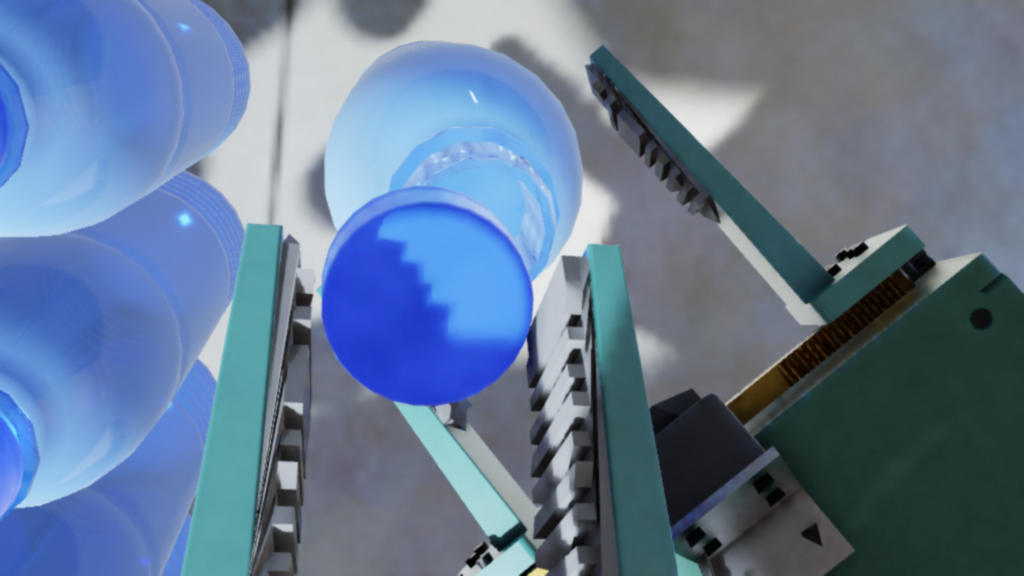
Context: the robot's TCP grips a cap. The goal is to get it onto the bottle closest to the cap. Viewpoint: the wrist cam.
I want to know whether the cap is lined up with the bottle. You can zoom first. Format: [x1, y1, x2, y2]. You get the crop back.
[220, 70, 650, 500]
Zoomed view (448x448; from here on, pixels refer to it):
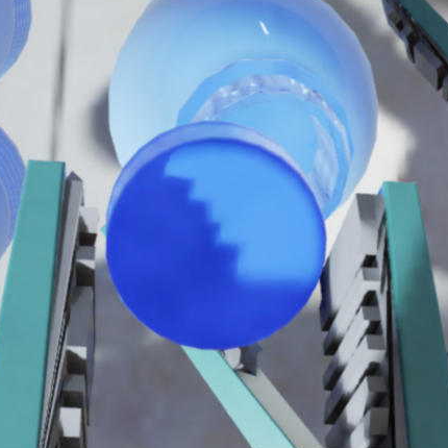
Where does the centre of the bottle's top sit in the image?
(271, 169)
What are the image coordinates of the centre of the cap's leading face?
(212, 224)
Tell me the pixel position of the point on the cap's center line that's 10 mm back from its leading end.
(217, 242)
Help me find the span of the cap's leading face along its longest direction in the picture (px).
209
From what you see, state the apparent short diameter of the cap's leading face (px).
201
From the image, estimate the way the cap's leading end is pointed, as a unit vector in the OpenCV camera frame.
[-0.15, -0.24, 0.96]
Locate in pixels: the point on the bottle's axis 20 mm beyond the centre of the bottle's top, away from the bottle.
(286, 198)
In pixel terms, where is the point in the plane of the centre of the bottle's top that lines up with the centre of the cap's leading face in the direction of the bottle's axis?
(208, 197)
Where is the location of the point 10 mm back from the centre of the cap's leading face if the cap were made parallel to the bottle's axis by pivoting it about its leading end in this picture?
(215, 243)
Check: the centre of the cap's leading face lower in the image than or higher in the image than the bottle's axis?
lower
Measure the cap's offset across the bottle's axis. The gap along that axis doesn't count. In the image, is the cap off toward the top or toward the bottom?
Bottom
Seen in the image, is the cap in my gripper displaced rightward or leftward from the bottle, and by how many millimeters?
Leftward, 10 mm
